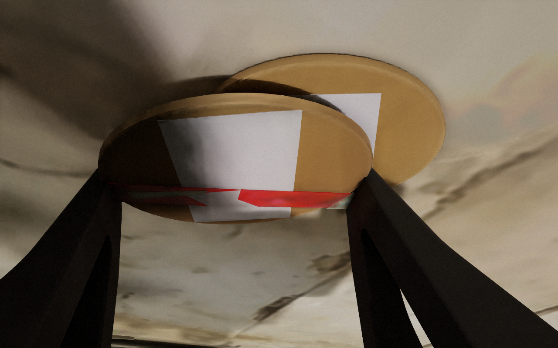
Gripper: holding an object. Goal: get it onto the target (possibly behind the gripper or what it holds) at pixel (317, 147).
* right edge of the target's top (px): [442, 149]
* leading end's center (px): [238, 169]
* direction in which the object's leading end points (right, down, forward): [-0.07, -0.90, 0.43]
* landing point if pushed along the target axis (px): [240, 136]
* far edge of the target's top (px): [310, 203]
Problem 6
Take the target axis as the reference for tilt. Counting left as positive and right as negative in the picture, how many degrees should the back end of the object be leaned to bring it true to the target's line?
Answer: 5°
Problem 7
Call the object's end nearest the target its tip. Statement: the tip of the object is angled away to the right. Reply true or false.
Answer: false
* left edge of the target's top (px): [192, 145]
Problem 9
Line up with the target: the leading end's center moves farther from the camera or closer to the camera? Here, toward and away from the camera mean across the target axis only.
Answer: farther
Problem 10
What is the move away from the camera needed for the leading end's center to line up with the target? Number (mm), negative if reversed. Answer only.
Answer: +4.1
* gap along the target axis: 8.4 mm
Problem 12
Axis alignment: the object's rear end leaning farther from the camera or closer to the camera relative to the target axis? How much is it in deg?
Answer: 4° farther
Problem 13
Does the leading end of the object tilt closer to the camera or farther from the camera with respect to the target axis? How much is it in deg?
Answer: 4° closer
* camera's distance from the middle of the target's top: 11.7 cm
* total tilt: 6°
